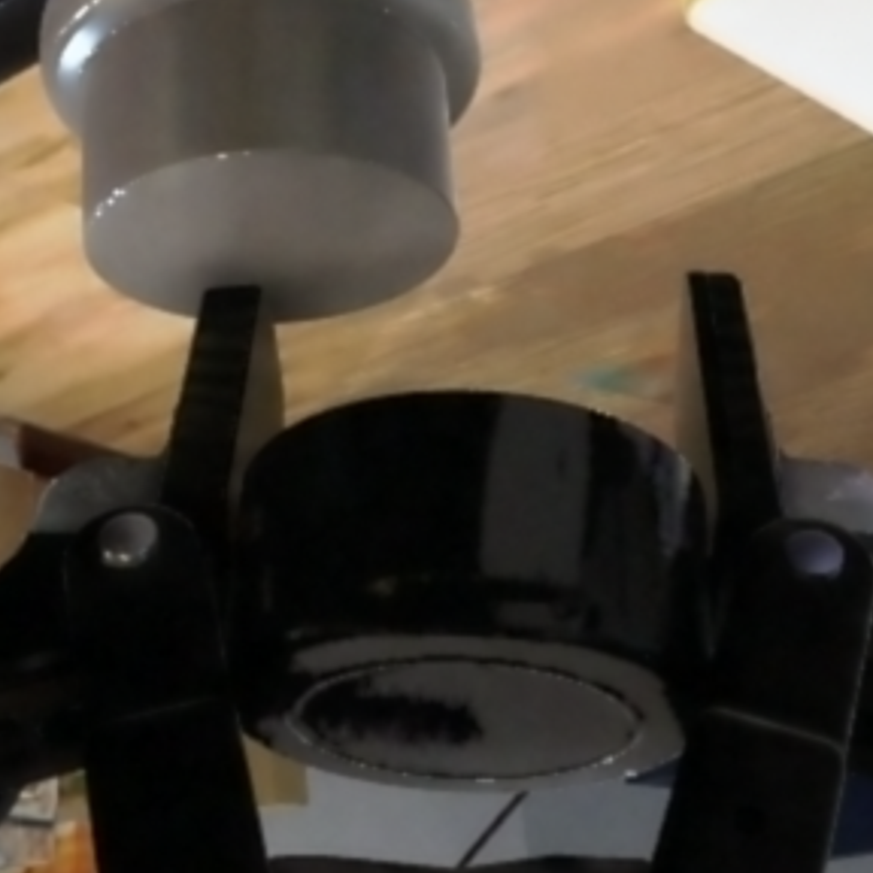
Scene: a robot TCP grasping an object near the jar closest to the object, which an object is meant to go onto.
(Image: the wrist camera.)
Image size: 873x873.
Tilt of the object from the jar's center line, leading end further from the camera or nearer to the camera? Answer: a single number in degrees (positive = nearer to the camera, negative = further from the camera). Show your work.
If it were straight, the object would be seen about 73° from end-on
It's seen about 63° from end-on
Its back end leans 73 - 63 = 10° nearer to the camera, so its leading end points further from the camera
Answer: -10
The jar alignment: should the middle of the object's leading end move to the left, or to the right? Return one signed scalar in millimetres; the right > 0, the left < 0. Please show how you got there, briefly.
Leading end at (473, 508), jar at (275, 248)
Gap along the axis ≈ 29.8 mm
Pushed straight on, it lands at (446, 236)
Its miss has a component of 171.4 px to the right
Scale that way ≈ 9.62 px/mm
Offset = 171.4 / 9.62 = 17.8 mm
Answer: -17.8
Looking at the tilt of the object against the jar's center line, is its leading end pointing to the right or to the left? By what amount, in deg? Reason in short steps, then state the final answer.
Leading end at (473, 508)
20 mm back along its center line: (464, 706)
If it were straight, that would be at (494, 715)
The difference has a component of 30.0 px to the left
At about 10.96 px/mm, that's 30.0 / 10.96 = 2.7 mm
Its back end leans asin(2.7 / 20) = 8° that way, so its leading end points to the right
Answer: right, 8°
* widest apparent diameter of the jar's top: 379 px
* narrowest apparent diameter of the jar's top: 172 px
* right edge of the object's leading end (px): (703, 517)
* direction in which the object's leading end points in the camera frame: [0.03, -0.84, 0.54]
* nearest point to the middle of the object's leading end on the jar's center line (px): (289, 523)
